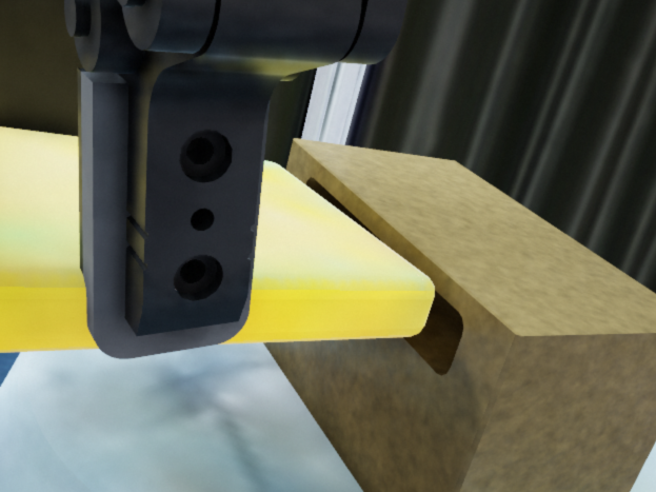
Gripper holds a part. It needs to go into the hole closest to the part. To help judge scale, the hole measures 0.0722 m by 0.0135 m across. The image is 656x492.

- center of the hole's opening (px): (367, 263)
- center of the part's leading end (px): (344, 238)
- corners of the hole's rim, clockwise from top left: (308, 173), (467, 320), (445, 382), (296, 222)
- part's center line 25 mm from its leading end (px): (238, 231)
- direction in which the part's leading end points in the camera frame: [0.79, 0.01, 0.62]
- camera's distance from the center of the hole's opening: 16.8 cm
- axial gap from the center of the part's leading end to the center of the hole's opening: 4.9 mm
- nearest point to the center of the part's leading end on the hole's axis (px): (347, 262)
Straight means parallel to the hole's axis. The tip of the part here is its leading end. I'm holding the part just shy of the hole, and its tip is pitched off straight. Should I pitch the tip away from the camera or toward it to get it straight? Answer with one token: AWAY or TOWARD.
TOWARD
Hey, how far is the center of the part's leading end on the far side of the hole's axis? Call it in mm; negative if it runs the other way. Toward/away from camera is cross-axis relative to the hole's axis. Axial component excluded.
+1.9
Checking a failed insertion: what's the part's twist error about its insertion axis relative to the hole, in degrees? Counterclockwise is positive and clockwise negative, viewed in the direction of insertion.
2.3°
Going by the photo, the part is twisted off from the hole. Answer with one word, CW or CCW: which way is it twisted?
CCW
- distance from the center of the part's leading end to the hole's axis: 5.4 mm
